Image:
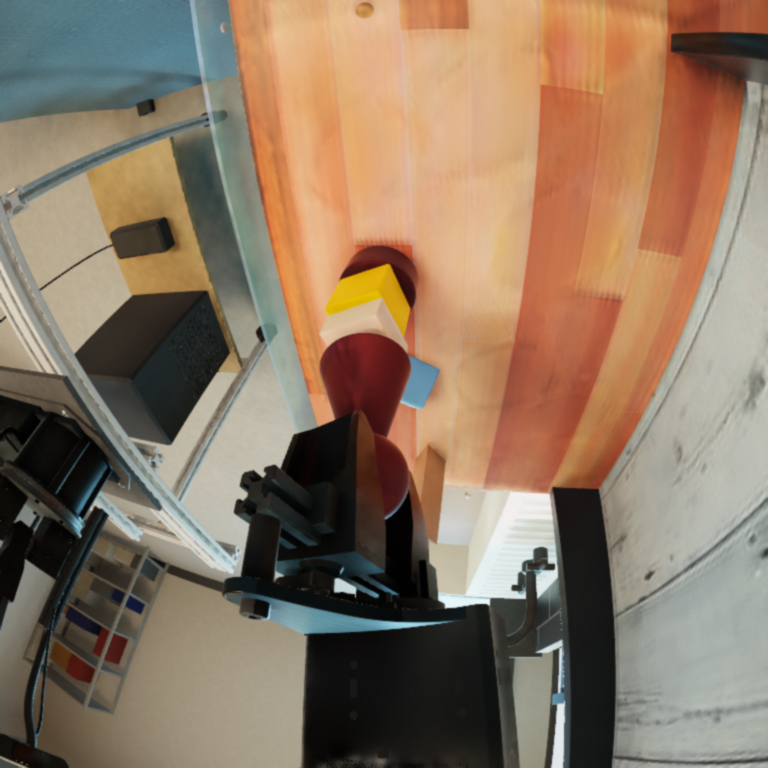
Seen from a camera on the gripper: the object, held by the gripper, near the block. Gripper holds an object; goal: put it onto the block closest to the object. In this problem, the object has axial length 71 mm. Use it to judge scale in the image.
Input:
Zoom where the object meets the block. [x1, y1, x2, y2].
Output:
[280, 300, 440, 460]
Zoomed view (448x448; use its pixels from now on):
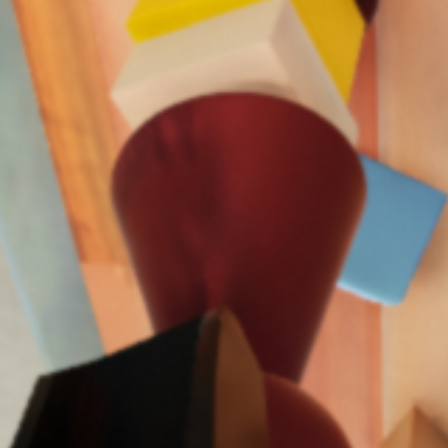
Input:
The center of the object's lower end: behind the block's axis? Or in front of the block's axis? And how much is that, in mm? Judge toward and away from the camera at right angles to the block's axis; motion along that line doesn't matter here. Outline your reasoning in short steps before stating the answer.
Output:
Leading end at (238, 189), block at (228, 140)
Gap along the axis ≈ 4.6 mm
Pushed straight on, it lands at (244, 170)
Its miss has a component of 24.1 px away from the viewer
Scale that way ≈ 4.81 px/mm
Offset = 24.1 / 4.81 = 5.0 mm
Final answer: Behind, 5.0 mm
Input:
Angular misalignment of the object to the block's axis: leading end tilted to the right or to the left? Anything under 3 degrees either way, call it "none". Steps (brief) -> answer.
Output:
Leading end at (238, 189)
20 mm back along its center line: (236, 284)
If it were straight, that would be at (209, 281)
The difference has a component of 26.5 px to the right
At about 7.07 px/mm, that's 26.5 / 7.07 = 3.7 mm
Its back end leans asin(3.7 / 20) = 11° that way, so its leading end points to the left
Final answer: Left
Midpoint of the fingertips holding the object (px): (241, 423)
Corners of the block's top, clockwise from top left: (106, 93), (269, 40), (350, 186), (194, 225)
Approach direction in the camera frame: [0.17, -0.68, 0.71]
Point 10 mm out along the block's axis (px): (214, 181)
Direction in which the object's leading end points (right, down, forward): [-0.02, -0.70, 0.71]
